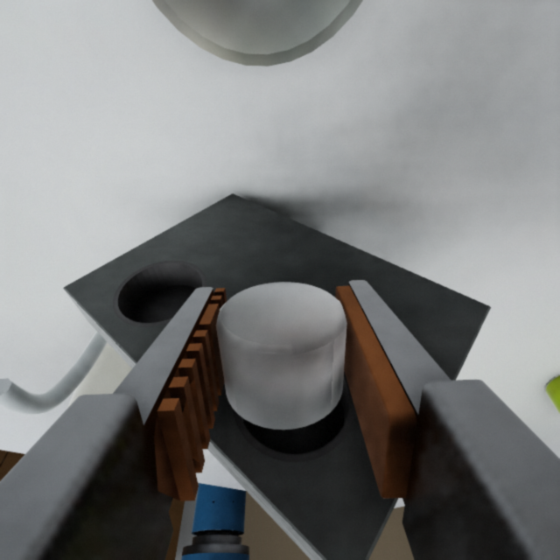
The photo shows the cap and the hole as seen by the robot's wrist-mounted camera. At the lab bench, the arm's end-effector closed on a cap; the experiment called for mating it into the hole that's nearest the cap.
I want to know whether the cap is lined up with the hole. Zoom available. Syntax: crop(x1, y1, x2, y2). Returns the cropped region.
crop(160, 270, 430, 540)
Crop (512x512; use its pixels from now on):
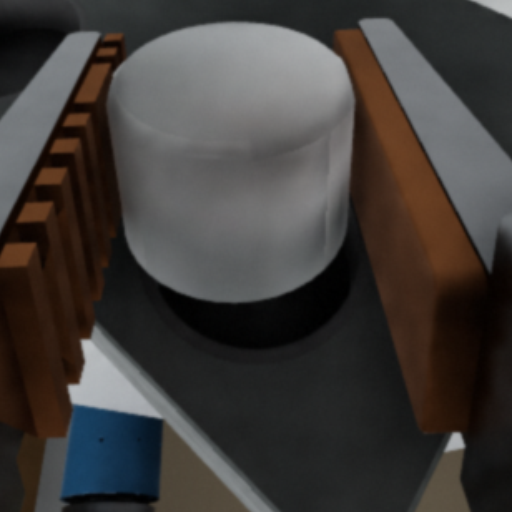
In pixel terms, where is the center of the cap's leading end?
[235, 207]
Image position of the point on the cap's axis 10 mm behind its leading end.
[232, 138]
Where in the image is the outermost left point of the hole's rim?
[148, 236]
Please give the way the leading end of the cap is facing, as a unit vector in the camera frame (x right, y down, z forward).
[0.04, 0.90, 0.43]
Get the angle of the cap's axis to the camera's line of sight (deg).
47 degrees
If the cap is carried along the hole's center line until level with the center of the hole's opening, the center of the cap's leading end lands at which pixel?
[236, 238]
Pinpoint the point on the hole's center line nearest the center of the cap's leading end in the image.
[253, 202]
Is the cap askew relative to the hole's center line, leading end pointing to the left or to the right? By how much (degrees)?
0 degrees
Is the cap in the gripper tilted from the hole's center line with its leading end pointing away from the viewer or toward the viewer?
Toward
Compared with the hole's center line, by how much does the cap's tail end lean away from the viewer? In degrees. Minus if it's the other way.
19
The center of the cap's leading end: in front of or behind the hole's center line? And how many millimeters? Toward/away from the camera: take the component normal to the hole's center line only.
In front, 1 mm
